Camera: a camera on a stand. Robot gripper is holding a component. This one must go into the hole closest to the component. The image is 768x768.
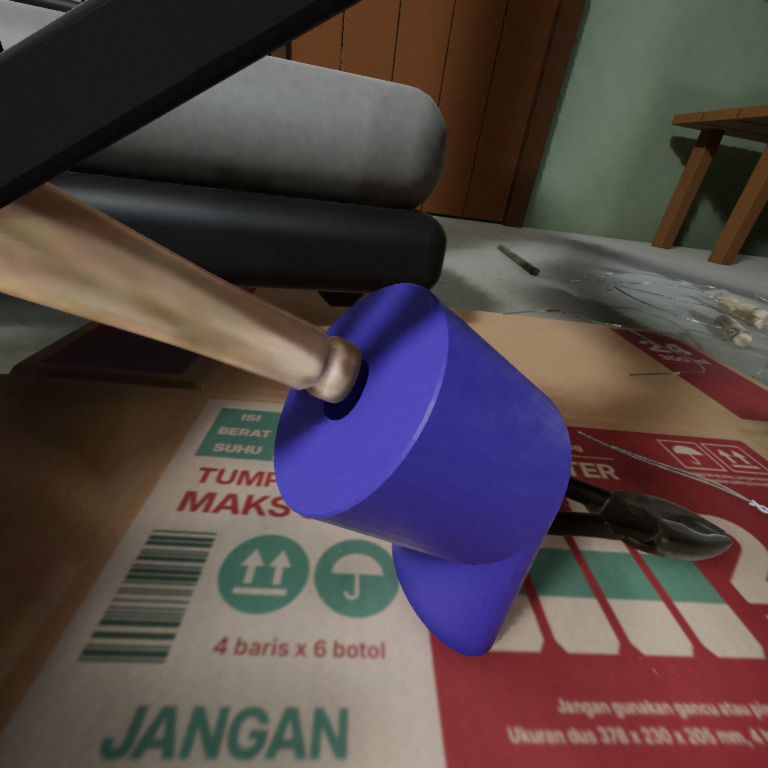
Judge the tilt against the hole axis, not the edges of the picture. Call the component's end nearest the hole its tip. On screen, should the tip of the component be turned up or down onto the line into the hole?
down

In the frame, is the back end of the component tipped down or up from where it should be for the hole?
down

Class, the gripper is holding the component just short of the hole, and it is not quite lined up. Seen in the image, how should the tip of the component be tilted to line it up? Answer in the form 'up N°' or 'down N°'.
down 6°

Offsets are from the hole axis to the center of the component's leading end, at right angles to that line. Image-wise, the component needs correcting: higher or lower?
Lower

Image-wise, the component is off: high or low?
High

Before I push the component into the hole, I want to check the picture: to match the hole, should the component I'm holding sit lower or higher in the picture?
lower

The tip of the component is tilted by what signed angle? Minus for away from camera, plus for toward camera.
-5°

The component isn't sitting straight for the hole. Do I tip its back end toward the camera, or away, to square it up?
Away

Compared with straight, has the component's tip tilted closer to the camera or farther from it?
Farther from the camera.
